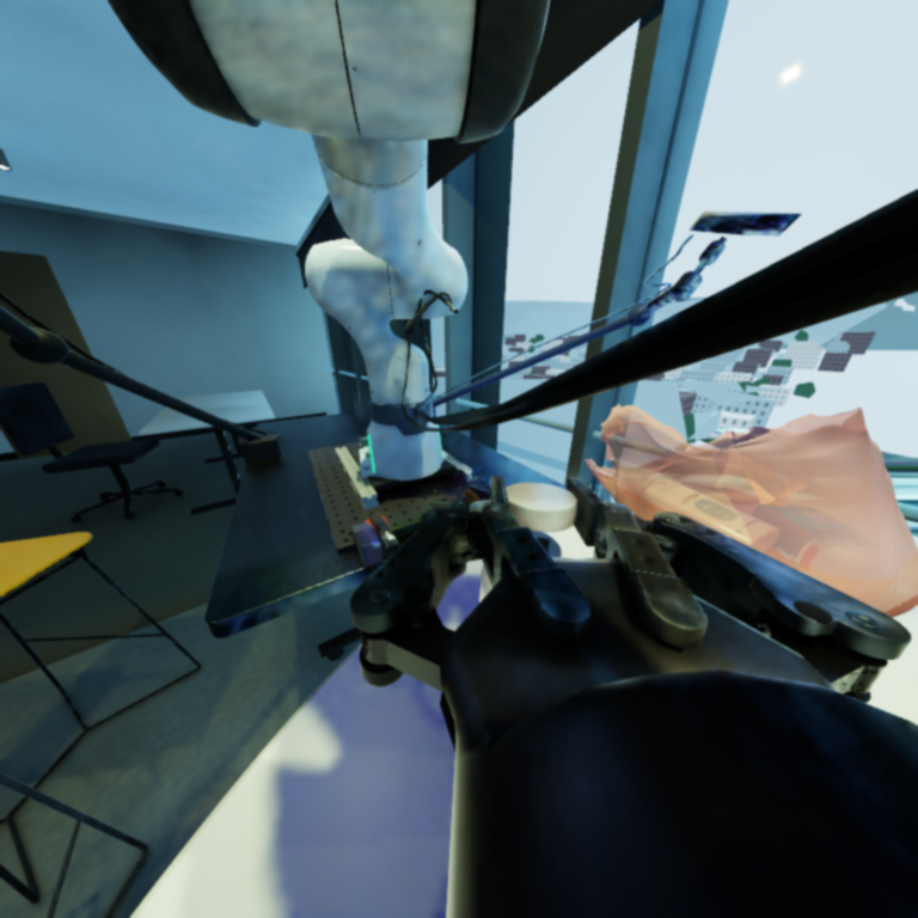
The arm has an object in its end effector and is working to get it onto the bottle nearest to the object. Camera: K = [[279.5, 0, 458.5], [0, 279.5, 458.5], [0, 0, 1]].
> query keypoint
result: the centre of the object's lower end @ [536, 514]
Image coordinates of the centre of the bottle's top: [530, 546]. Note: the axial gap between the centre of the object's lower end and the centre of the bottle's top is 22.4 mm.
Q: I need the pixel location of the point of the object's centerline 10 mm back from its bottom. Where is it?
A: [538, 497]
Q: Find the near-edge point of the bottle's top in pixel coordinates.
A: [527, 567]
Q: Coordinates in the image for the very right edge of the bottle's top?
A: [561, 553]
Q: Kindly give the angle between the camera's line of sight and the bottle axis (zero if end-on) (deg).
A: 52
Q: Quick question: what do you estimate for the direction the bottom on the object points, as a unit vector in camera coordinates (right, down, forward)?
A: [0.00, 0.97, 0.25]
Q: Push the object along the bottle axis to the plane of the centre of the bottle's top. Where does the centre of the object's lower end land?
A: [532, 547]
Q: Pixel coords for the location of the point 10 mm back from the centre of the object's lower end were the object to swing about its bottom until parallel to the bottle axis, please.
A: [539, 499]
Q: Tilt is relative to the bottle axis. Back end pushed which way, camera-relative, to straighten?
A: Toward the camera.
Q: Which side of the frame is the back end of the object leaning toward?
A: Left
